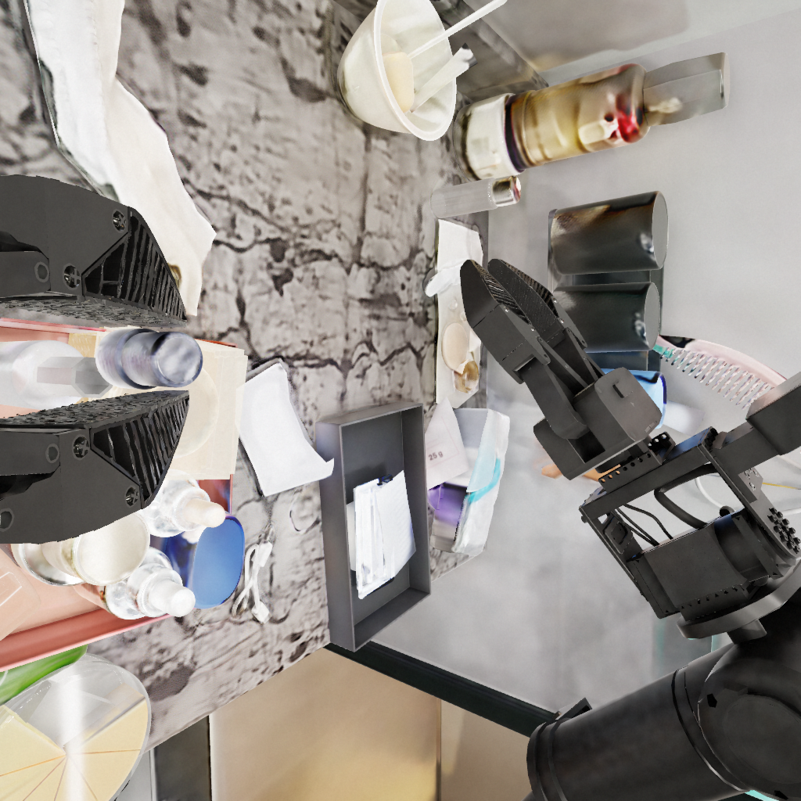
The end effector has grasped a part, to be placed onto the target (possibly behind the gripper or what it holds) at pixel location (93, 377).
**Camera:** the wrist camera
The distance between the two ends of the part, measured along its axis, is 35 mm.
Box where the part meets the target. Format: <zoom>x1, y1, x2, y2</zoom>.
<zoom>40, 270, 220, 450</zoom>
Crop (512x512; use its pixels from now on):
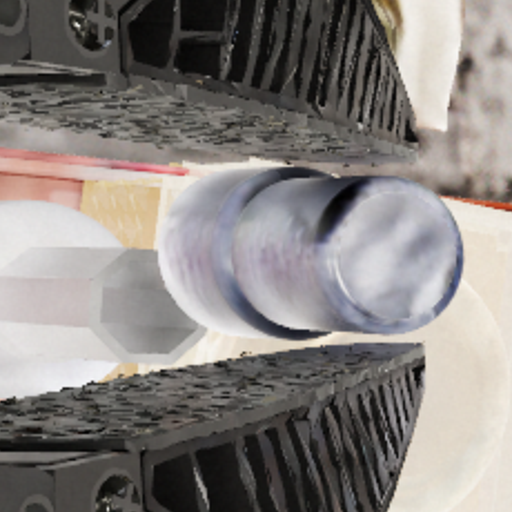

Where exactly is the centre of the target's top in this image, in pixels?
(151, 306)

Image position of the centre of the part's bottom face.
(245, 252)

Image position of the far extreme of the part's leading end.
(326, 256)

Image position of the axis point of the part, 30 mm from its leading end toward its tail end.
(374, 255)

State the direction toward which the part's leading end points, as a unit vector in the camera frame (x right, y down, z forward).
[-0.79, -0.05, 0.61]

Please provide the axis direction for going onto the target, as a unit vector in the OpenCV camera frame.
[-0.80, -0.05, 0.60]

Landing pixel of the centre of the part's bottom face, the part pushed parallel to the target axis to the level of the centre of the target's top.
(163, 252)

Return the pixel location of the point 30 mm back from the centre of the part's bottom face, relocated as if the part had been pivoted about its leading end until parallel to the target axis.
(379, 253)

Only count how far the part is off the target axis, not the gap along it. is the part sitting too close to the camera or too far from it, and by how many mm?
too far from the camera, 1.5 mm

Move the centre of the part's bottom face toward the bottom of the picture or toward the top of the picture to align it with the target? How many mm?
down, 7.3 mm

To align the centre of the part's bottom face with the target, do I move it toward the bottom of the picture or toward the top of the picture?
down

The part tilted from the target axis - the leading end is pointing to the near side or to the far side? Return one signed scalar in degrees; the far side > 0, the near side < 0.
1.2

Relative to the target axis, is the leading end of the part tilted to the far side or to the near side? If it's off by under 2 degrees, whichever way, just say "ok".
ok

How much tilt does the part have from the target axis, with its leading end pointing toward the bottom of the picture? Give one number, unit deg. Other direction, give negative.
-0.4
